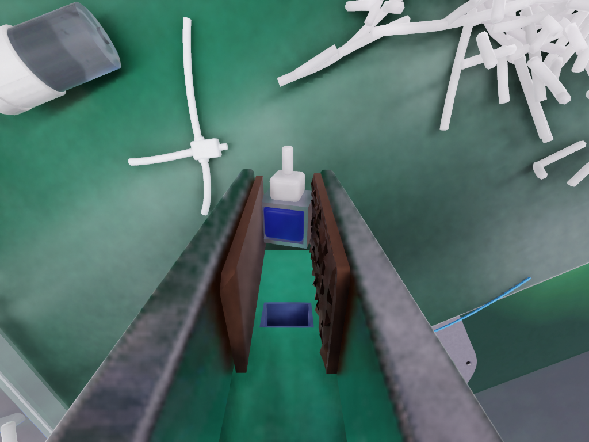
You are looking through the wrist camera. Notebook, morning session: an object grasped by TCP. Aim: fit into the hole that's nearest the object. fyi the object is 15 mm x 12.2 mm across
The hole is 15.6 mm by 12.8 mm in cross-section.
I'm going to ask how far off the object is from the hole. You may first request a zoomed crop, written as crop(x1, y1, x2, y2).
crop(100, 130, 350, 380)
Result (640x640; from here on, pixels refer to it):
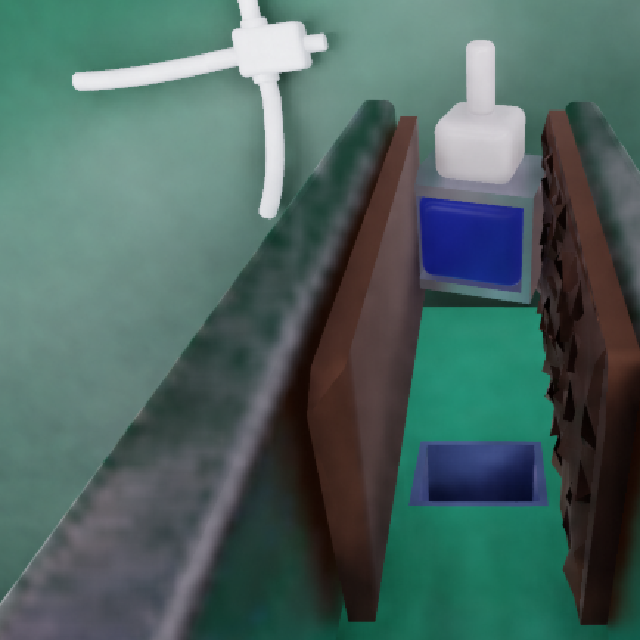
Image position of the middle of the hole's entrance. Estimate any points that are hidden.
[479, 471]
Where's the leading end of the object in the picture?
[482, 269]
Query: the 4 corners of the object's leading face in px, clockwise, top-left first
[440, 240], [548, 254], [529, 304], [410, 286]
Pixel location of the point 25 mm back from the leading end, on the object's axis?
[481, 78]
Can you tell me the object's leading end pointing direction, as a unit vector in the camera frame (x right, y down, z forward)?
[-0.01, 0.88, 0.48]
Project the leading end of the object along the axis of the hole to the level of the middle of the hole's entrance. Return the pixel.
[482, 463]
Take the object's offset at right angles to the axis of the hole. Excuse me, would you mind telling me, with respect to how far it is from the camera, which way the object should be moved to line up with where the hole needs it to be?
Nearer the camera
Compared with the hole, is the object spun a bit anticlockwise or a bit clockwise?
clockwise
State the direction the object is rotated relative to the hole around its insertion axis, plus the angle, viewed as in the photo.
clockwise, 14°
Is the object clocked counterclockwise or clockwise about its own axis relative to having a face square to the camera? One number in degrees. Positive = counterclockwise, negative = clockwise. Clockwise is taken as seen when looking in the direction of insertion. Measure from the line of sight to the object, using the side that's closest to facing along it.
-15
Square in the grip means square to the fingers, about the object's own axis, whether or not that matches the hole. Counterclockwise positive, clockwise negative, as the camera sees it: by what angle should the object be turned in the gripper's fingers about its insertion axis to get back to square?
15°
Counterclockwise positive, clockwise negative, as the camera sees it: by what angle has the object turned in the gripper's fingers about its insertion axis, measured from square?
-15°
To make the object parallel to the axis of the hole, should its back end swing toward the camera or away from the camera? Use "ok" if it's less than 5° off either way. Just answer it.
Away
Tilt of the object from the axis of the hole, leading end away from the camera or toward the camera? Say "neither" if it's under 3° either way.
Away
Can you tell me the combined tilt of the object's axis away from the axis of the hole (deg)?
13°
